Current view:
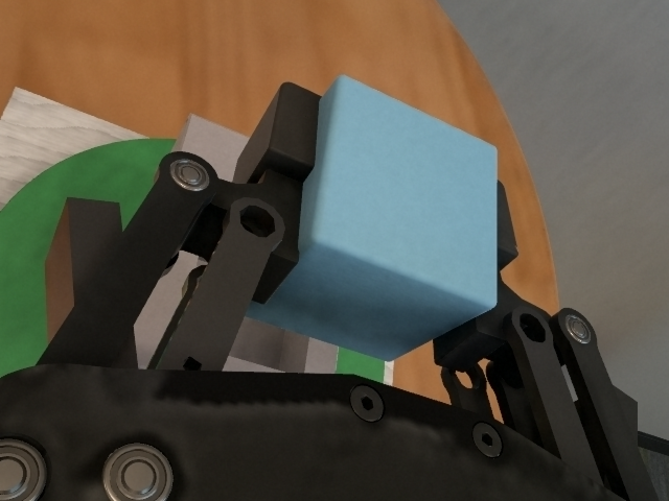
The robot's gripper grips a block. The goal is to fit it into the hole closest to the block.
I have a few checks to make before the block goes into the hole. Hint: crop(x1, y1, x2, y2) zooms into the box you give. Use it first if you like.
crop(80, 80, 490, 490)
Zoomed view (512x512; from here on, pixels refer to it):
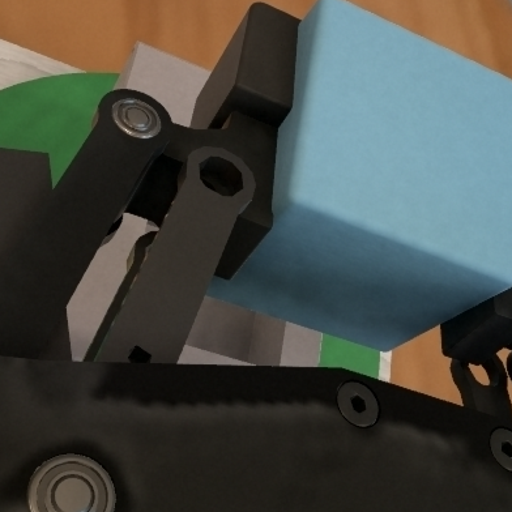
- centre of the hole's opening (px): (217, 274)
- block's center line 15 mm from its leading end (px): (358, 186)
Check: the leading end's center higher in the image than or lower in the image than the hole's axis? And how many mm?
11 mm lower
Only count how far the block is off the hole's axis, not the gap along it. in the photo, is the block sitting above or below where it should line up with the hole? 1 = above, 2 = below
2
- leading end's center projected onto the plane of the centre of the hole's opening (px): (202, 326)
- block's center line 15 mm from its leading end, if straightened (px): (358, 184)
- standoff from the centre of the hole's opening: 43 mm
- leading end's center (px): (307, 231)
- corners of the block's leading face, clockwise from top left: (230, 110), (402, 180), (387, 356), (190, 293)
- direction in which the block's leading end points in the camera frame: [-0.46, 0.40, 0.79]
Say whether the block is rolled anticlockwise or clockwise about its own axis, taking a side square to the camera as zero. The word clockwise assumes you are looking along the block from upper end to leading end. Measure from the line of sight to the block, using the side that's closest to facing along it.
anticlockwise
